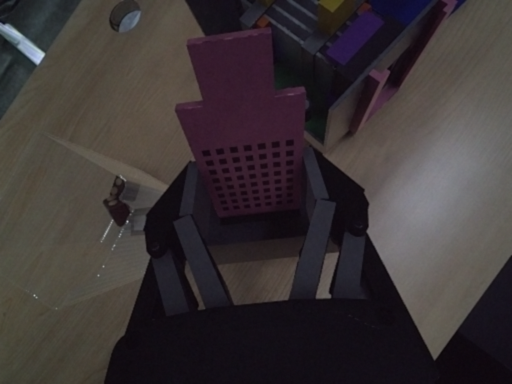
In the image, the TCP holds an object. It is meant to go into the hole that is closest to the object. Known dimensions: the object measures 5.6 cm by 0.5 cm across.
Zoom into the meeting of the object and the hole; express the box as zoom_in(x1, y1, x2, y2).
zoom_in(120, 20, 390, 290)
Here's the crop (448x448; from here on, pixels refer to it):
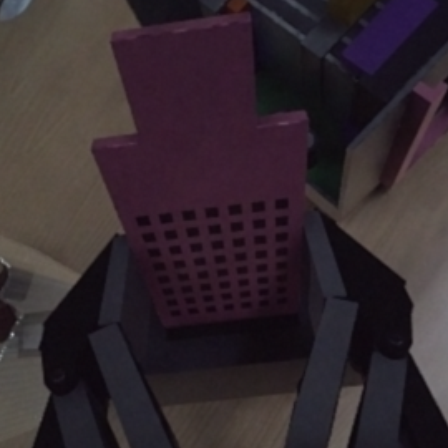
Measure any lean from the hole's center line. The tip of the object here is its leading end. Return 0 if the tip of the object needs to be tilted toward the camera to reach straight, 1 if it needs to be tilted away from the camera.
1
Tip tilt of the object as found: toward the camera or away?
As found, the tip is tilted 2° toward the camera.
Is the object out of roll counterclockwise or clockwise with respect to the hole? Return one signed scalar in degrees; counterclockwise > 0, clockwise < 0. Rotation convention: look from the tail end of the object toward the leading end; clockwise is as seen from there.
0
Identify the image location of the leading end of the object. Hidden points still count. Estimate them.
(230, 317)
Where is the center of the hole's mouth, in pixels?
(232, 326)
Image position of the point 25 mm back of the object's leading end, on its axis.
(224, 279)
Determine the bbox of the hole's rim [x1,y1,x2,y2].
[166, 312, 300, 341]
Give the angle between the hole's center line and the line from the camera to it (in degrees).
31
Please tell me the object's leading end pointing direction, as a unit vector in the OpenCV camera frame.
[0.11, 0.62, 0.78]
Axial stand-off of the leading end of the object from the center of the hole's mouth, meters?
0.0084 m
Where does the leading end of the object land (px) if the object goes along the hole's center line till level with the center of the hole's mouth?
(232, 327)
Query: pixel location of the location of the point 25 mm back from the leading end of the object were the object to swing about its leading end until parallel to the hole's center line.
(224, 282)
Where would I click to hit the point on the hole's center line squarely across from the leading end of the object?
(230, 316)
